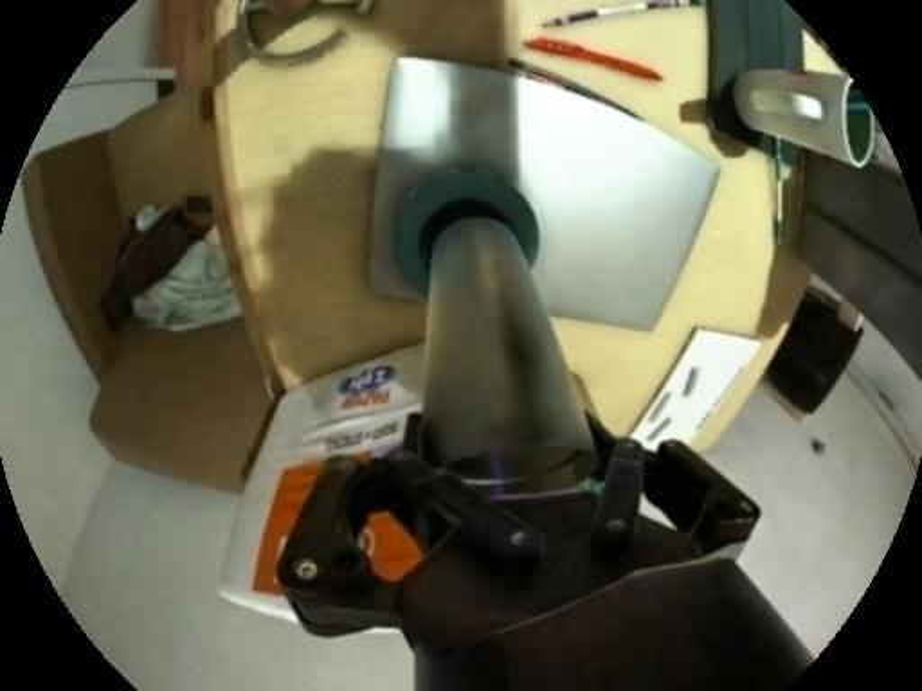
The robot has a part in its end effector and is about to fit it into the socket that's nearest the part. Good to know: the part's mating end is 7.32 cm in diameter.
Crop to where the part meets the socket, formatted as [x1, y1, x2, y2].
[190, 110, 670, 590]
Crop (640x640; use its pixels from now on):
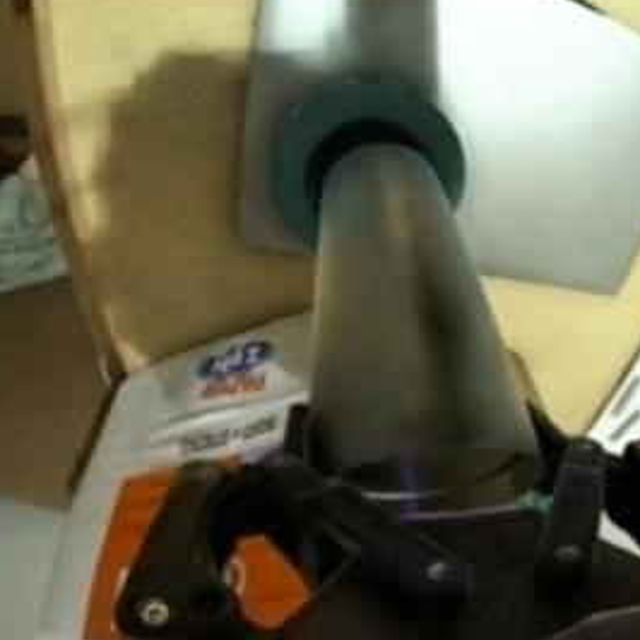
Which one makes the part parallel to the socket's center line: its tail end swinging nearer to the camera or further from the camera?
Nearer
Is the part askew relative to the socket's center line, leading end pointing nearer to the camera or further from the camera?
Nearer
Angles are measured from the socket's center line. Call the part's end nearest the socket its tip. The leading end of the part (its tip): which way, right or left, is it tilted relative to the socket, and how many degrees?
Right, 3°
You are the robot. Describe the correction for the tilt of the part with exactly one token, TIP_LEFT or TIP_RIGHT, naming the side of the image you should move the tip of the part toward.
TIP_LEFT
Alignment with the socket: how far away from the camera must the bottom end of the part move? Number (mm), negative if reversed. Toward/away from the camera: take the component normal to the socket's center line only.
-8.7
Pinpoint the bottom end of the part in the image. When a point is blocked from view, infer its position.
[381, 194]
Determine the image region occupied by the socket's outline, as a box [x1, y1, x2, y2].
[310, 123, 427, 231]
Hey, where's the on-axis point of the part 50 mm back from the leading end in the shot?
[388, 240]
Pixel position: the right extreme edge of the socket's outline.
[426, 166]
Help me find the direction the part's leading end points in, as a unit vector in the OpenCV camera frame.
[-0.05, -0.72, 0.69]
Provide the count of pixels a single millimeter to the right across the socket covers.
1.6
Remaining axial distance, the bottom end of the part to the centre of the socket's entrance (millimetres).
Unclear from this far: roughly 0 to 22 mm. A closer look would help.
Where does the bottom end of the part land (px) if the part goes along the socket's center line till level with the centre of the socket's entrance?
[379, 190]
